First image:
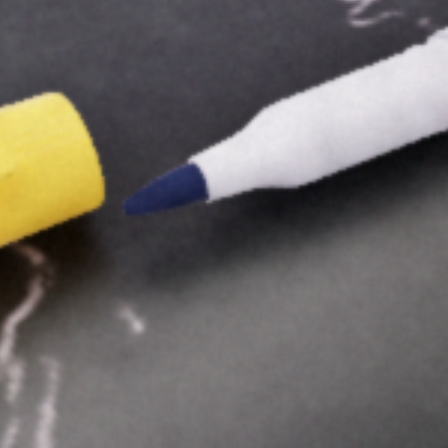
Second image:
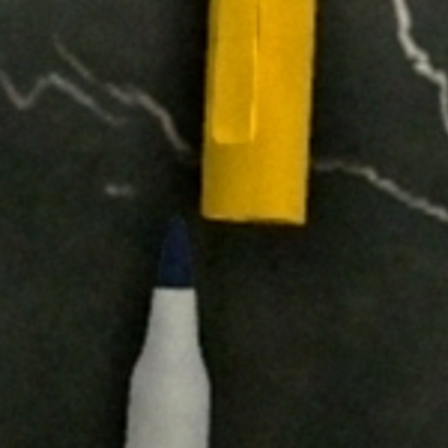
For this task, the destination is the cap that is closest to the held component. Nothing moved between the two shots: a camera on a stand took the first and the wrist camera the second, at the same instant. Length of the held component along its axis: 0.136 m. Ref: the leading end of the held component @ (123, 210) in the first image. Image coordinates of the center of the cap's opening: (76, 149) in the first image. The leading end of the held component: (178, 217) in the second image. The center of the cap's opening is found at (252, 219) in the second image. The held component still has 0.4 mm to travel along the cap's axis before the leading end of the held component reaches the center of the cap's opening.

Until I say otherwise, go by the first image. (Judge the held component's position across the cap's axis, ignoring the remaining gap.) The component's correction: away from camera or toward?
Away from the camera.
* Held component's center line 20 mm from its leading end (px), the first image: (312, 134)
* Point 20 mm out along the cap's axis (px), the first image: (266, 82)
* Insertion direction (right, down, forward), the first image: [-0.81, 0.38, -0.45]
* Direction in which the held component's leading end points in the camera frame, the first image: [-0.80, 0.39, -0.46]
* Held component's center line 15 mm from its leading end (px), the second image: (171, 363)
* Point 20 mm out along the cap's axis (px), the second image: (243, 418)
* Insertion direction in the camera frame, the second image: [0.08, -0.97, 0.23]
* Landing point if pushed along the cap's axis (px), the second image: (178, 213)
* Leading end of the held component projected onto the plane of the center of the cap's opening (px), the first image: (118, 211)
